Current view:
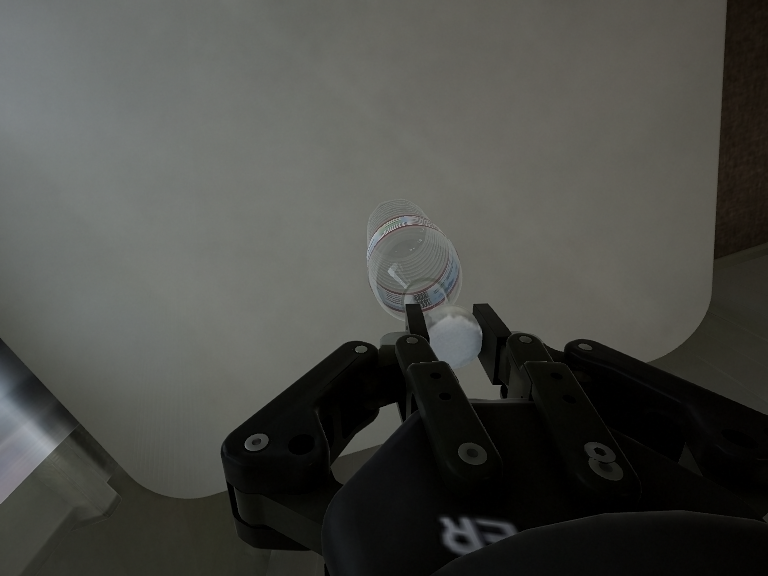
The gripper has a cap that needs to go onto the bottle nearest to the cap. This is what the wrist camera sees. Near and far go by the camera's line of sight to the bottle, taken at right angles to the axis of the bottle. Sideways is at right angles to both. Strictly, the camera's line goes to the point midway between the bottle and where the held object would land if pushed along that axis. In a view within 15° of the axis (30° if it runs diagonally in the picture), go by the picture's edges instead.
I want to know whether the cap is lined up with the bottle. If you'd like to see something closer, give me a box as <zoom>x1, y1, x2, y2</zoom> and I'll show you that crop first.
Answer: <zoom>360, 250, 480, 370</zoom>
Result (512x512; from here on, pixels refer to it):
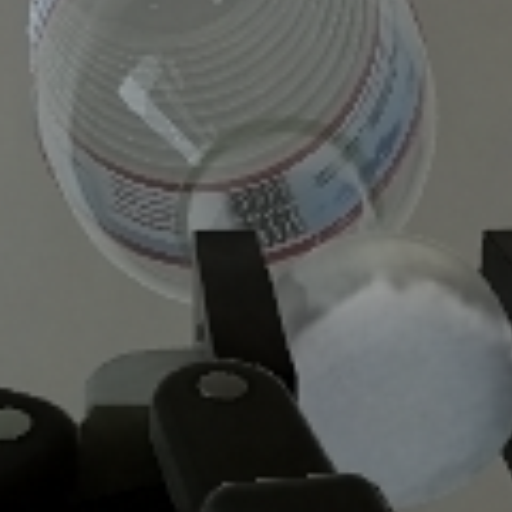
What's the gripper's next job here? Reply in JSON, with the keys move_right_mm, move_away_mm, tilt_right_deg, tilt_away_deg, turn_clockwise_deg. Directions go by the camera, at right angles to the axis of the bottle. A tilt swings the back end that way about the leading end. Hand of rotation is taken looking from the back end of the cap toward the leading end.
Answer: {"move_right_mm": -4.4, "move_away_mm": -2.3, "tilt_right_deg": 0, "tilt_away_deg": 6, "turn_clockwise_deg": 0}
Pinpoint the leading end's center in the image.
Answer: [375, 349]
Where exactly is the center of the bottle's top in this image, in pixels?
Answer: [292, 250]
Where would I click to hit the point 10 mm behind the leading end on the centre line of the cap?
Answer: [393, 390]
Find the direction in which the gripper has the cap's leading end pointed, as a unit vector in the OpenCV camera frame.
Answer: [-0.01, -0.30, 0.95]
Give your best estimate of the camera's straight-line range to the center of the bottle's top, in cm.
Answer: 18.6 cm
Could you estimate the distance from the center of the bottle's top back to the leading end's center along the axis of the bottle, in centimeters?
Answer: 2.40
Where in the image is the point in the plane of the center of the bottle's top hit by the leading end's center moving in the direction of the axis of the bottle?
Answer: [331, 252]
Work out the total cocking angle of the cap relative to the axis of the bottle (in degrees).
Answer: 6
